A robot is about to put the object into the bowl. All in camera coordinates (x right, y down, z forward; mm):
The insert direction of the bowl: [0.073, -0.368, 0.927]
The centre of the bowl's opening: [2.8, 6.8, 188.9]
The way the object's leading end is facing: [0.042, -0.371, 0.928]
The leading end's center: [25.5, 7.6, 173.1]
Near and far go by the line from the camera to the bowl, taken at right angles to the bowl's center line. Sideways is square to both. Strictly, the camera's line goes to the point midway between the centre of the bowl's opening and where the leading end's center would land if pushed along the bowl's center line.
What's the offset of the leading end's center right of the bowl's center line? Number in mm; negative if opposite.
+23.9
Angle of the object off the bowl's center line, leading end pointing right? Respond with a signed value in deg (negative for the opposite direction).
-2
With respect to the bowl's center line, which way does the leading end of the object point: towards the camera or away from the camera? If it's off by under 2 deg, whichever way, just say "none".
none
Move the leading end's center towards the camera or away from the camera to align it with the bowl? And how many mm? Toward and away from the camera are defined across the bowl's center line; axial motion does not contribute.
away, 4.5 mm
